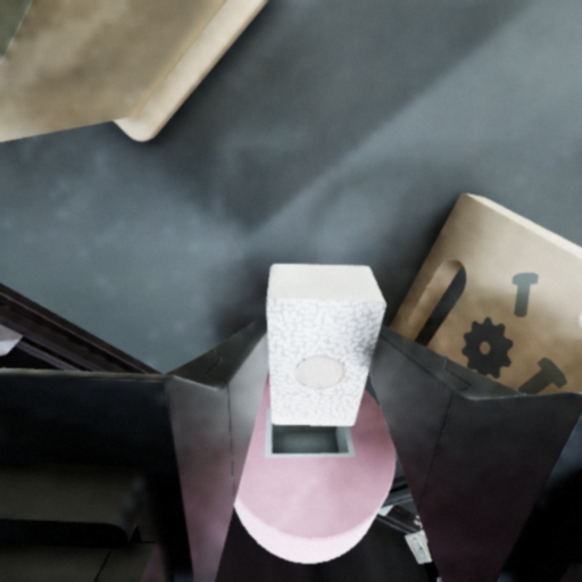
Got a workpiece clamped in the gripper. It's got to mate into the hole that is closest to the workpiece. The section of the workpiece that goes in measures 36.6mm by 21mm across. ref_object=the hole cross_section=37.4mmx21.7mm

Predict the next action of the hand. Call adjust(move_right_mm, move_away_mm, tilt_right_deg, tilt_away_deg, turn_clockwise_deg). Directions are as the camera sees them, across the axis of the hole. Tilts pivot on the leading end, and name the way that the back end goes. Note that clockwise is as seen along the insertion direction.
adjust(-0.1, -2.3, 0, 0, -2)

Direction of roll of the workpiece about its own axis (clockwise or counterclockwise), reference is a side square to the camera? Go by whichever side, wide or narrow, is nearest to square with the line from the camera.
Counterclockwise

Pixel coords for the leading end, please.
(311, 404)

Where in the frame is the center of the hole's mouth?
(308, 430)

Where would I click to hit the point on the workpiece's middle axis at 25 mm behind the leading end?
(315, 369)

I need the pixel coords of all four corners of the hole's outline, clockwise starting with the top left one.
(271, 411), (341, 410), (348, 453), (270, 453)

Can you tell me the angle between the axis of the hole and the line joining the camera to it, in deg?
28

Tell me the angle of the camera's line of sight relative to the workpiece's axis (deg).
33

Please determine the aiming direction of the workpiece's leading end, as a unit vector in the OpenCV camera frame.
[-0.02, 0.81, 0.58]

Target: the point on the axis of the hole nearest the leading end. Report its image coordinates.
(310, 408)

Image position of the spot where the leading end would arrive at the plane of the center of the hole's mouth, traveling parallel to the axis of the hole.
(308, 426)

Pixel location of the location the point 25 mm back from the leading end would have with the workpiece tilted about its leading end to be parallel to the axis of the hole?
(315, 369)
